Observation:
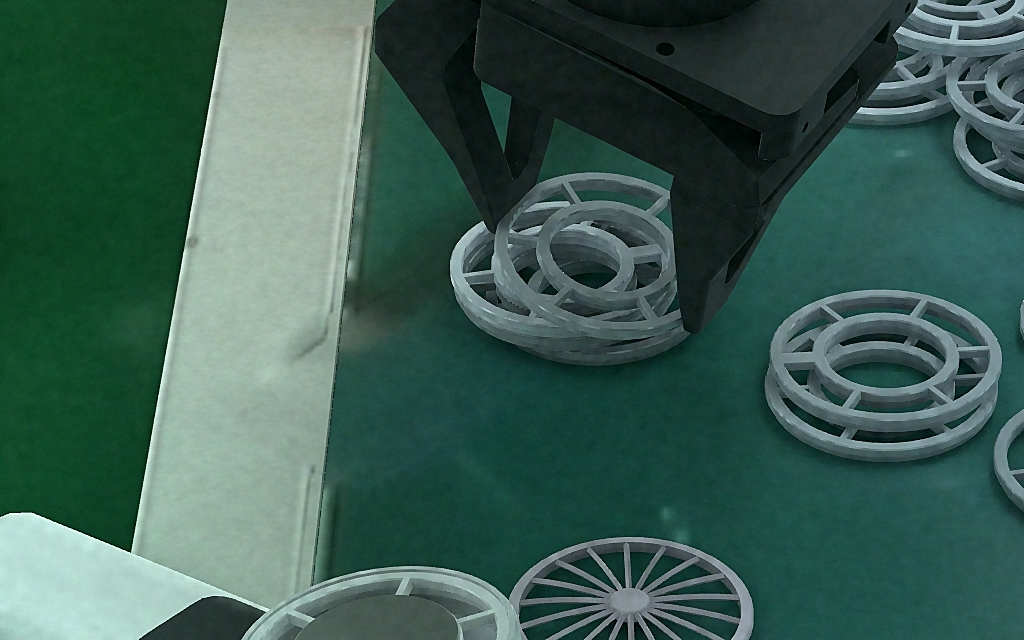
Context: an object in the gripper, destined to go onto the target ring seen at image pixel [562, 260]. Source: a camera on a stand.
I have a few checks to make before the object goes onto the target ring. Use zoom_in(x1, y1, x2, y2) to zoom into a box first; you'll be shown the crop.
zoom_in(300, 0, 910, 610)
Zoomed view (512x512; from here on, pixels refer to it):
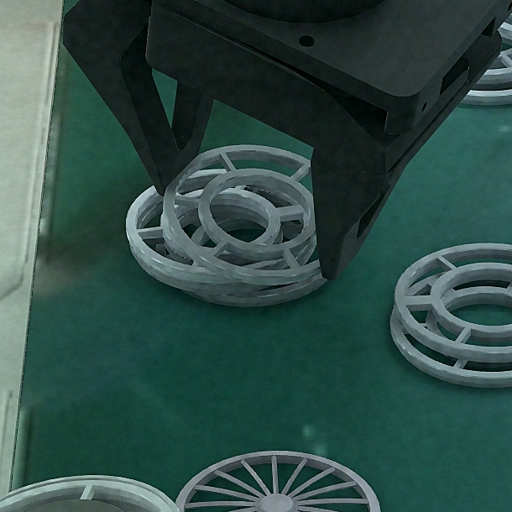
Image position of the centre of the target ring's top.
(220, 218)
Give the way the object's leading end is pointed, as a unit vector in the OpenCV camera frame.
[-0.11, 0.71, 0.69]
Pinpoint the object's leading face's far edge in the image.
(258, 158)
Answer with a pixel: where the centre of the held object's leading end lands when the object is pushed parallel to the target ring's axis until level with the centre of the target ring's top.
(257, 244)
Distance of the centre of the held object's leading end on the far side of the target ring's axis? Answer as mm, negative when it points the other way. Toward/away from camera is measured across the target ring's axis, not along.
-13.2
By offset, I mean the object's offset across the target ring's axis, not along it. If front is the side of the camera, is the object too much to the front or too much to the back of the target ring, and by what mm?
Too much to the front, 13.2 mm.
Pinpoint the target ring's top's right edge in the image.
(315, 217)
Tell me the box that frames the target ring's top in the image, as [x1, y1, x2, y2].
[125, 168, 315, 271]
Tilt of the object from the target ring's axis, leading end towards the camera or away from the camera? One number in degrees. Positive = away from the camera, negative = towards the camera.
10
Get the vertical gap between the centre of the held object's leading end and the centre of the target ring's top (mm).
7.7
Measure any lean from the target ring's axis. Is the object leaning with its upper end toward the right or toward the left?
Its upper end is leaning toward the right.
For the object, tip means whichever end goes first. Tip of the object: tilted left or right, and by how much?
Left by 8°
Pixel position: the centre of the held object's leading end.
(257, 220)
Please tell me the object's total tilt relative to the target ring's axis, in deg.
13
